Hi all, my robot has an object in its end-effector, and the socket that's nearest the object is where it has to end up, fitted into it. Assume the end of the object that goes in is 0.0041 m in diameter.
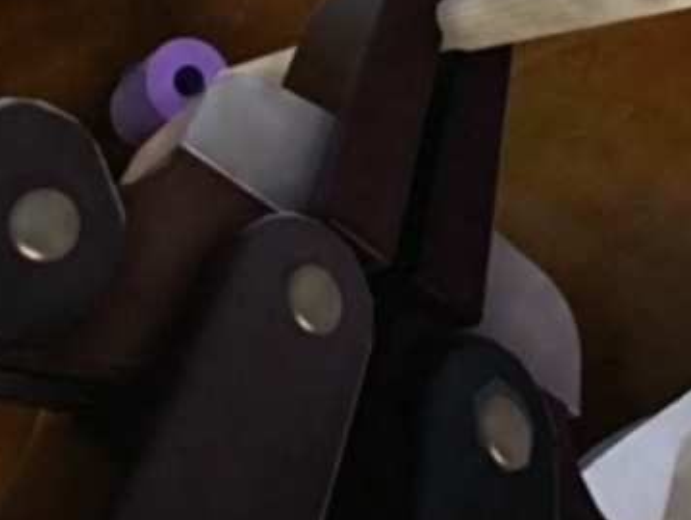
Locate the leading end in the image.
[201, 90]
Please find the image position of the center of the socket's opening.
[188, 81]
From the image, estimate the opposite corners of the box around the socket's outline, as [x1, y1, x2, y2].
[173, 65, 203, 96]
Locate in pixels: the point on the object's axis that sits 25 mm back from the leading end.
[234, 82]
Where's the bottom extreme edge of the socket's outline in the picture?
[188, 97]
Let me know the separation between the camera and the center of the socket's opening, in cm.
17.8 cm
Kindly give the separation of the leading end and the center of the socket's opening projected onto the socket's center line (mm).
2
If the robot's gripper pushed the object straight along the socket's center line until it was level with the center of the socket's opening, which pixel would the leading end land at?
[198, 92]
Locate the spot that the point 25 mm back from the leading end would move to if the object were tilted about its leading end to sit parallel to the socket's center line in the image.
[239, 66]
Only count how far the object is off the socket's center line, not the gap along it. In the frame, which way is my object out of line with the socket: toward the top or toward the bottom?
bottom
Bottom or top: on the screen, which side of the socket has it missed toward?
bottom
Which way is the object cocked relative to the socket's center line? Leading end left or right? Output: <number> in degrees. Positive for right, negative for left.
3
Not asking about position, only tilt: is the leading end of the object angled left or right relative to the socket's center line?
Right
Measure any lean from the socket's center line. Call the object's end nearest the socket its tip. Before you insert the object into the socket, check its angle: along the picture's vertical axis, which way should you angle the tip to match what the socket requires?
Down
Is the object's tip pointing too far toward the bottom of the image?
No
